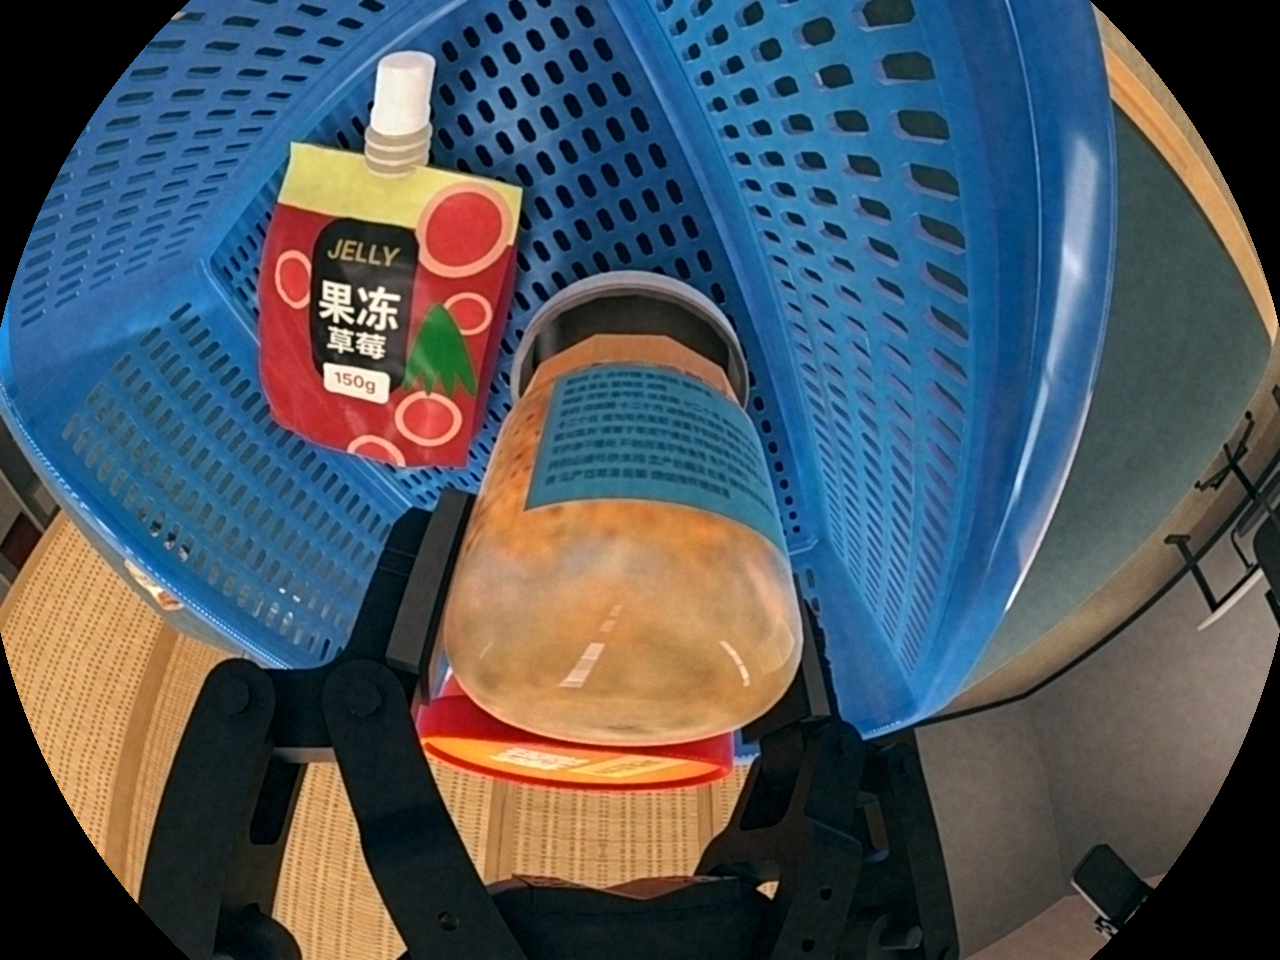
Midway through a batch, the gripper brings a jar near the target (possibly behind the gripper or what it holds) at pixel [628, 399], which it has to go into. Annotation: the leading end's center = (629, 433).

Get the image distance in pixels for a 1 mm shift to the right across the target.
3.5
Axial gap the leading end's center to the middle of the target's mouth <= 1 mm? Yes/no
No
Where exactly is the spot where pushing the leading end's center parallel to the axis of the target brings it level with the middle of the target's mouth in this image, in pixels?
(630, 410)
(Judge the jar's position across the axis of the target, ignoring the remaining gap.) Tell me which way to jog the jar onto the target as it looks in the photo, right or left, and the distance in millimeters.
Left, 0.7 millimeters
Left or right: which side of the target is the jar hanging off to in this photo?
right
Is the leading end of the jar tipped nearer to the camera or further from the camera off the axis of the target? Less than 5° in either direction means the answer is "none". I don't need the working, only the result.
none
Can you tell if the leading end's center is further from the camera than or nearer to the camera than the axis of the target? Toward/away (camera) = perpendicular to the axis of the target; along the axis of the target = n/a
Further
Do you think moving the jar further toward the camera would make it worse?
No
